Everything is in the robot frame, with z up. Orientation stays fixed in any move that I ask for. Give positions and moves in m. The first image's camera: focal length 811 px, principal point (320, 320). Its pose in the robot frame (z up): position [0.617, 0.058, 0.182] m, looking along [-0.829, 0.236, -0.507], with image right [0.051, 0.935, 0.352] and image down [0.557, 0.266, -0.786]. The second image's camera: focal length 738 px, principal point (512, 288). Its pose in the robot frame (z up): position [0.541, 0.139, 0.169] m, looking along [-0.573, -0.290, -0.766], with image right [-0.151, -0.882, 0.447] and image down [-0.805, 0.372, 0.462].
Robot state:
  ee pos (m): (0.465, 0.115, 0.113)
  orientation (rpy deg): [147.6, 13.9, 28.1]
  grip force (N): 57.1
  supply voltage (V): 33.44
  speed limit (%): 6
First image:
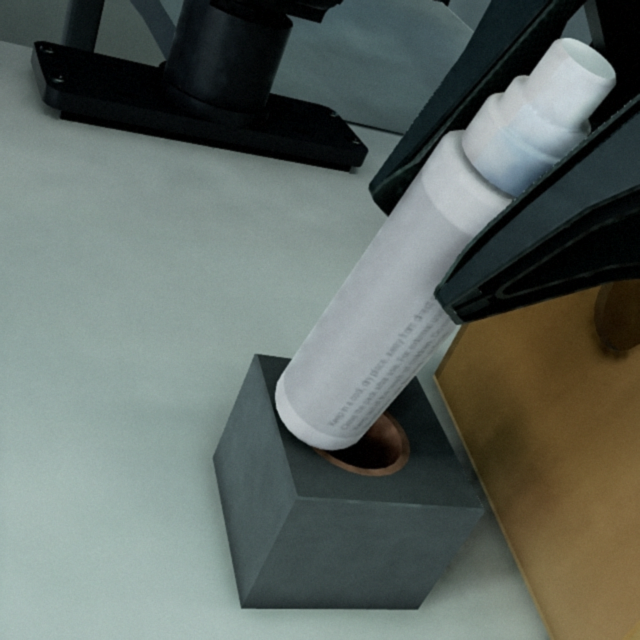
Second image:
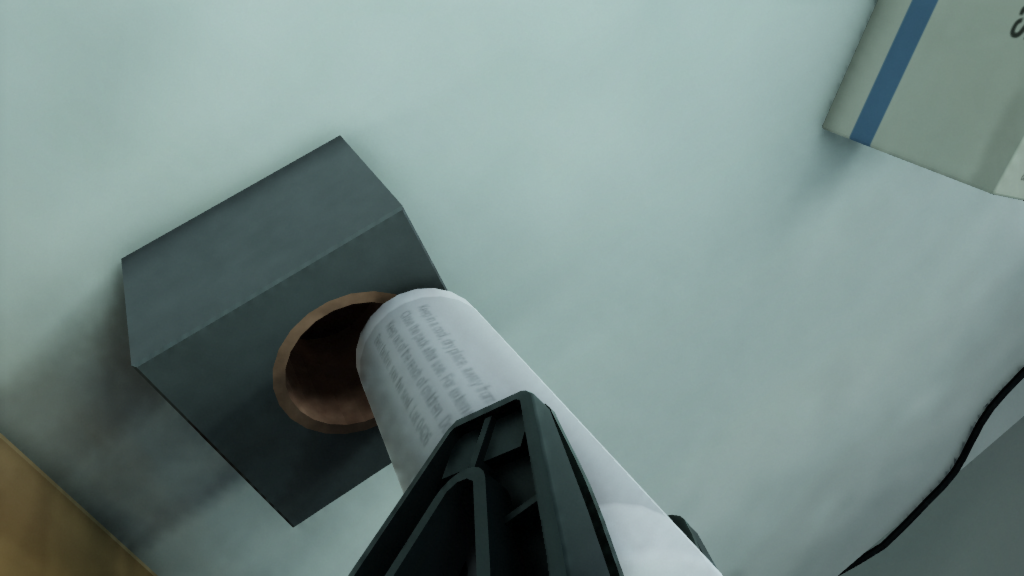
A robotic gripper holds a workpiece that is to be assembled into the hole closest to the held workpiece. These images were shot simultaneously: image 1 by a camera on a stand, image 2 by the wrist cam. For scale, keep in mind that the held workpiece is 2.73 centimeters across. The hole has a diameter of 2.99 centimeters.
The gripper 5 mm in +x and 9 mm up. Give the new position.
(0.470, 0.115, 0.122)
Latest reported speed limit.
6%
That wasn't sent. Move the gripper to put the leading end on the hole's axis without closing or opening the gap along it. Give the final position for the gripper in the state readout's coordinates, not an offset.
(0.463, 0.128, 0.113)
